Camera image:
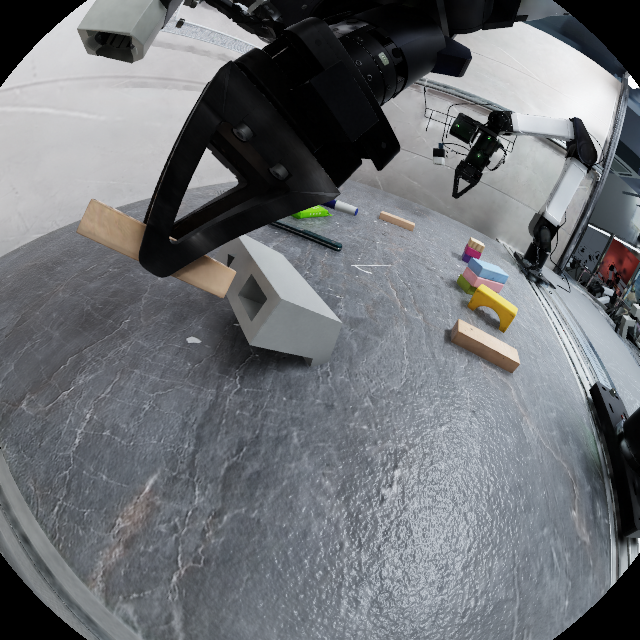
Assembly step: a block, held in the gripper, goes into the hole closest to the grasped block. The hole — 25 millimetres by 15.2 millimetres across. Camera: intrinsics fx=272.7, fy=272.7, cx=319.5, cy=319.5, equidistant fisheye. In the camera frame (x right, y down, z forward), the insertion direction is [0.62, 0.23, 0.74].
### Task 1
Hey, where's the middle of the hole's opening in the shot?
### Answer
(251, 296)
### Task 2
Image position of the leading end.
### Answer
(222, 279)
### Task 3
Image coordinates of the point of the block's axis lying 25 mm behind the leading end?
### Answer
(180, 259)
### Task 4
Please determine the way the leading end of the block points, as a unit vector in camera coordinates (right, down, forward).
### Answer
[0.62, 0.31, 0.72]
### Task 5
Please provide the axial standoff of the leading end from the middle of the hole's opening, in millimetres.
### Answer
17.4
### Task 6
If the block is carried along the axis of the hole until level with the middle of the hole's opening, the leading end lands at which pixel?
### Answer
(248, 289)
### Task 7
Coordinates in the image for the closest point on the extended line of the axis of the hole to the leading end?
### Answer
(224, 286)
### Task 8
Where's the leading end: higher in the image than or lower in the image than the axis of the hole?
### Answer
Higher
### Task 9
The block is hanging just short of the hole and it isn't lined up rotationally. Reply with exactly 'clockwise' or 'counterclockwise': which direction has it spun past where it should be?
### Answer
counterclockwise
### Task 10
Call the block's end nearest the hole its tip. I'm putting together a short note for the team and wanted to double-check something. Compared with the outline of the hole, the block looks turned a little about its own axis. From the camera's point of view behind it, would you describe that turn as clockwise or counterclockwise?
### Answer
Counterclockwise
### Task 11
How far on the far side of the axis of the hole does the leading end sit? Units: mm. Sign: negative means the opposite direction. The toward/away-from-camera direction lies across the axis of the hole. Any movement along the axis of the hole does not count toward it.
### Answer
5.0
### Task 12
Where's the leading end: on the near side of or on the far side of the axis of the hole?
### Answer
Far side
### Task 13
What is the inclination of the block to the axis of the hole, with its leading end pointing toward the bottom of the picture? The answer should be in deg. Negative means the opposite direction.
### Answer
4
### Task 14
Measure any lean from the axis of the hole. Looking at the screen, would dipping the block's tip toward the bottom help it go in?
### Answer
No
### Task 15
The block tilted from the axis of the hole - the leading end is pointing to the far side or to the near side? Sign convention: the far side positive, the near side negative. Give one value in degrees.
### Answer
-2
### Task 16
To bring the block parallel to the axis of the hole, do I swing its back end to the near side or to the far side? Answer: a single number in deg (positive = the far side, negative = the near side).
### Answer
-2
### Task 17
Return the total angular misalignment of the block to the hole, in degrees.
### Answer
5
